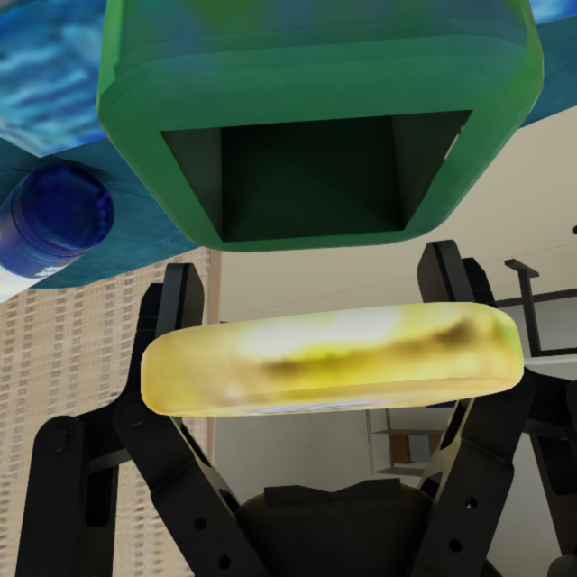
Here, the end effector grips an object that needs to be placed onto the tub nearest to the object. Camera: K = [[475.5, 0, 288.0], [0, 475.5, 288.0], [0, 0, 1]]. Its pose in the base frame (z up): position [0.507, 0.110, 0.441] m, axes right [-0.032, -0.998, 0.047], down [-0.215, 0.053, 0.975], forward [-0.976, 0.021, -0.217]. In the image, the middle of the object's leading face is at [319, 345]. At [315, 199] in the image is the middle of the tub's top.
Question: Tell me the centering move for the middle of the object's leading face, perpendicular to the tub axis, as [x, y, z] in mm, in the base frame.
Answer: [27.4, 0.1, 0.0]

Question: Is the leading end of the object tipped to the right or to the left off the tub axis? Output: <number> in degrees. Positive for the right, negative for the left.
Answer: 0

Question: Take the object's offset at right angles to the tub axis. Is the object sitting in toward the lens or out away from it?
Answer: out

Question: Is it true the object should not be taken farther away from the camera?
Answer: Yes

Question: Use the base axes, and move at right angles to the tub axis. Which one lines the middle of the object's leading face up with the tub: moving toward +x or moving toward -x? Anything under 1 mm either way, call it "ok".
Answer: +x

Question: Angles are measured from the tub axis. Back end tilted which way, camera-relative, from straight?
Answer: Toward the camera.

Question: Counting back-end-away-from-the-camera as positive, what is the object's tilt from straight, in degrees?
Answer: -4 degrees

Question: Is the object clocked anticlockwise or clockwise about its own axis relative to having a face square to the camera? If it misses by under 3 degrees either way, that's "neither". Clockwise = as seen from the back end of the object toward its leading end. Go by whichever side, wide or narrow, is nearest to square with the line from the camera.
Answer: neither

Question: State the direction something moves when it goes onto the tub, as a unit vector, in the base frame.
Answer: [0.00, 0.00, -1.00]
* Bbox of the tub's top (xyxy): [77, 69, 569, 257]
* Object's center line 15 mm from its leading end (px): [324, 406]
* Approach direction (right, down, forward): [-0.05, -0.98, 0.22]
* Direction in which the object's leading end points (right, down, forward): [-0.05, -0.96, 0.28]
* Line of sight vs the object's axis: 81 degrees
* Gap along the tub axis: 27.9 mm
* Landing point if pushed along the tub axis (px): [313, 240]
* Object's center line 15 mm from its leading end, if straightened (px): [323, 406]
